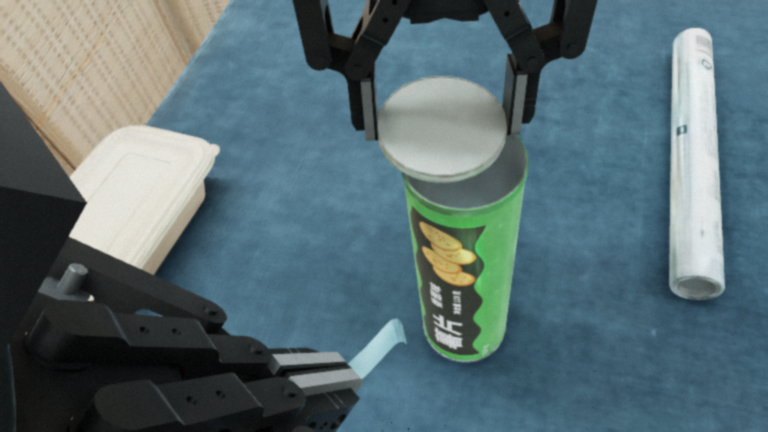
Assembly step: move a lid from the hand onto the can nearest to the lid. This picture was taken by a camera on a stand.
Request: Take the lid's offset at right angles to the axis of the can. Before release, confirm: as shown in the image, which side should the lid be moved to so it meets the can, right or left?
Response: Right
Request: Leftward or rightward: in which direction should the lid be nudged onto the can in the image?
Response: Rightward
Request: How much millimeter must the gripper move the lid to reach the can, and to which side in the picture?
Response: 12 mm to the right
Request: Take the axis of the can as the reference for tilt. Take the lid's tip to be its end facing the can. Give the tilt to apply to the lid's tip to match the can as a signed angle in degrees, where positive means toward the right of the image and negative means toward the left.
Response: +4°
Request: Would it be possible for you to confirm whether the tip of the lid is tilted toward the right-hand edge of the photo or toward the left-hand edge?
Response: It is tilted toward the left-hand edge.
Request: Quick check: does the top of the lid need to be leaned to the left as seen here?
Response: Yes.
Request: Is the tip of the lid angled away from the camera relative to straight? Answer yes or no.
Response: yes
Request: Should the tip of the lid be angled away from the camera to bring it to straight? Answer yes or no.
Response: no
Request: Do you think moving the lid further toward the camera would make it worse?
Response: No
